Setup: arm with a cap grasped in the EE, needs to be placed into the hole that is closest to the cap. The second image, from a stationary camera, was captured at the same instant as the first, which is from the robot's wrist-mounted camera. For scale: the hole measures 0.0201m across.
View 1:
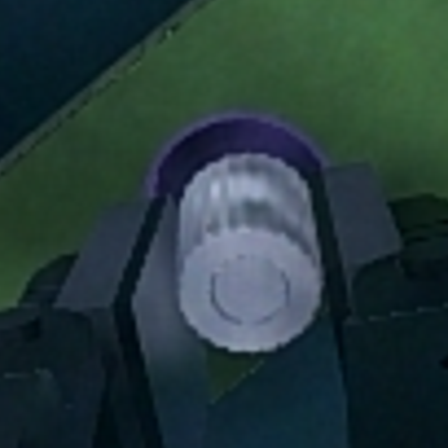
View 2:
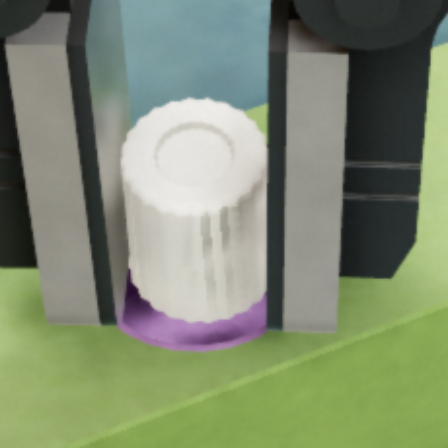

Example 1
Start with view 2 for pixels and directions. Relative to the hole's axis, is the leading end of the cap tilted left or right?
Right
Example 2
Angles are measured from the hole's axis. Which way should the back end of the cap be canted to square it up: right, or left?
It should be canted right.
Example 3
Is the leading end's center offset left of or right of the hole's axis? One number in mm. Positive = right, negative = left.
0.7
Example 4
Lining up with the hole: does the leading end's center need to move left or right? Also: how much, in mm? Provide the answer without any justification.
Left, 0.7 mm
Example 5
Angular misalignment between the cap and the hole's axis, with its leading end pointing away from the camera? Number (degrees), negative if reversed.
9.7
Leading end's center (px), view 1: (248,216)
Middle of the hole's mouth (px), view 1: (241,210)
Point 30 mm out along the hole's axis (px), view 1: (238,291)
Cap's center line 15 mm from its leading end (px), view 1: (249,278)
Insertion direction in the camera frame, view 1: [-0.06, -0.05, 1.00]
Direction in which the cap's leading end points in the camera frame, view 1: [-0.06, -0.22, 0.97]
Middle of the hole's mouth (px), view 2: (196,272)
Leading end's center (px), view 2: (203,262)
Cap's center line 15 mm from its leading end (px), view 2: (195,172)
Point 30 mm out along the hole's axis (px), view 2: (191,42)
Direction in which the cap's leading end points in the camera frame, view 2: [0.01, 0.52, 0.86]
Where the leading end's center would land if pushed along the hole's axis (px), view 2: (204,275)
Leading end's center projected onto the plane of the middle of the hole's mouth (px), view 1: (248,212)
